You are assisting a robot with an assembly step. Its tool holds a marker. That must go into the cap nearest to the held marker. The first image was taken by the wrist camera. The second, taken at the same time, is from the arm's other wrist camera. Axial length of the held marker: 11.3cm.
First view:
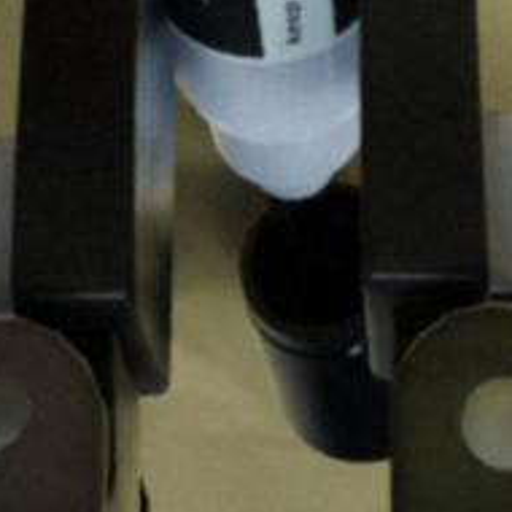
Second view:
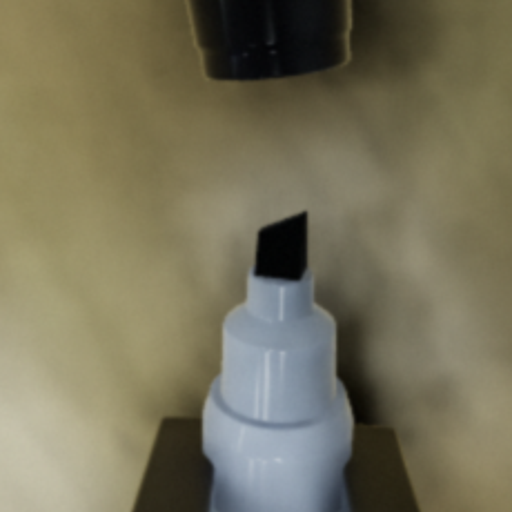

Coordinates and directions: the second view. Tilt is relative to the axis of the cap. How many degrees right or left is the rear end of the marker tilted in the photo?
8° left.
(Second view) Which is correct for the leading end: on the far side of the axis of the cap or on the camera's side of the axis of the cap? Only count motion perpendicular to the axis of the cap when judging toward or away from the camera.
camera's side
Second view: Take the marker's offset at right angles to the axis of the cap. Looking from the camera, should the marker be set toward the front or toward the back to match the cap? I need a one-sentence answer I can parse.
It should be set toward the back.
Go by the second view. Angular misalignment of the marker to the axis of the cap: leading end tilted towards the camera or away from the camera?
towards
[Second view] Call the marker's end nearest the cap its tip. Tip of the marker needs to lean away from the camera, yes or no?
Yes
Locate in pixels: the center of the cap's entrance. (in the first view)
(321, 257)
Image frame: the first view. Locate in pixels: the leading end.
(288, 209)
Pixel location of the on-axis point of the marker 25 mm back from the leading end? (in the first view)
(263, 29)
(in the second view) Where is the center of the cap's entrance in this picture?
(276, 68)
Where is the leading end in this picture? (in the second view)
(291, 211)
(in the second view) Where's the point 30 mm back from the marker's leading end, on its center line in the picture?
(284, 465)
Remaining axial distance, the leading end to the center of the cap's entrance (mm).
14.5 mm
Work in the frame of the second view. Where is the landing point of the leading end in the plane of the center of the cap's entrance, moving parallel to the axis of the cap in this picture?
(275, 72)
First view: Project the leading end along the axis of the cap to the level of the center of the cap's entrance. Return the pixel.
(323, 289)
